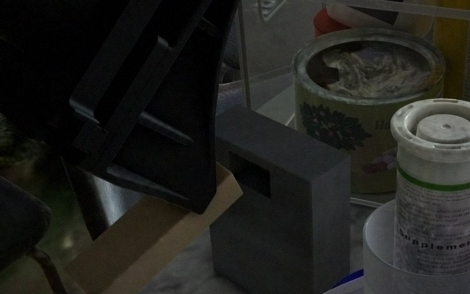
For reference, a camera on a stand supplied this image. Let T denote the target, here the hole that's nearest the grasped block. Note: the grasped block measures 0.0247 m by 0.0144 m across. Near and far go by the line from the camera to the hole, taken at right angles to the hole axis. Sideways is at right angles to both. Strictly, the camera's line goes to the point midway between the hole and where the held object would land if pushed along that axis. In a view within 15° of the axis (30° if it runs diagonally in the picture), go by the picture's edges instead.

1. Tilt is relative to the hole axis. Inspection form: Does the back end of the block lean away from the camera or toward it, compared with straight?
The back end leans 21° away from the camera.
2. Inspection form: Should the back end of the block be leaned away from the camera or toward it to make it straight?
The back end should be leaned 21° toward the camera.
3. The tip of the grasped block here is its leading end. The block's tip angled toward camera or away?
toward
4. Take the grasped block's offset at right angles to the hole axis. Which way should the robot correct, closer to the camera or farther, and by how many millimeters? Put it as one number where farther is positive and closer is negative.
+13.3 mm
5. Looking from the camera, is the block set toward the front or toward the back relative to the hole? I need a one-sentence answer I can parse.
It is set toward the front.
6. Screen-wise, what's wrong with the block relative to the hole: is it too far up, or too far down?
It's too far up on the screen.
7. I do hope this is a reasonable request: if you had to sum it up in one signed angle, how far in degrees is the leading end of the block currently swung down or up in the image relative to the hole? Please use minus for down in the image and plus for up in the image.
+10°
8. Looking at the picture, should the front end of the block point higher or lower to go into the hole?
lower
